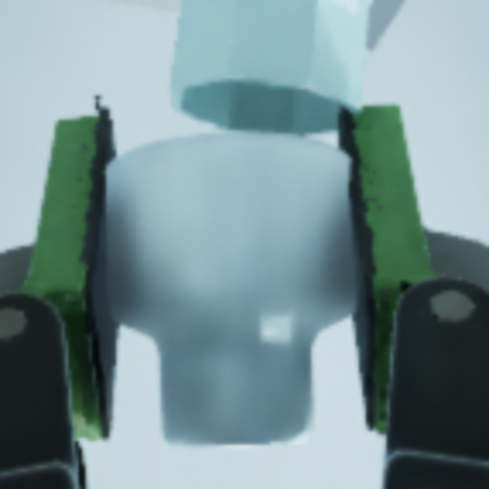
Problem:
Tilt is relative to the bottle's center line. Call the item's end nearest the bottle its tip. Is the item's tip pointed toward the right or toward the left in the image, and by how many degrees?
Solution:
Toward the left, 9°
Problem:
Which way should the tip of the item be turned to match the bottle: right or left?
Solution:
Right
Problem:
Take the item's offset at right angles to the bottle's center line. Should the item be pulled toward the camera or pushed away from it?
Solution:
pushed
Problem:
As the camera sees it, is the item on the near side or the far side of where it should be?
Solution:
the near side
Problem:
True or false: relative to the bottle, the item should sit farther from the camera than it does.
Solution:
True
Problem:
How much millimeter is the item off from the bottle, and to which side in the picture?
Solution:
4 mm to the left
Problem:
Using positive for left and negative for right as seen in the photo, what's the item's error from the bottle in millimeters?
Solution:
+4 mm
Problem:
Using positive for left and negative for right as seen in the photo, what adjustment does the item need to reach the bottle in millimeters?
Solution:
-4 mm
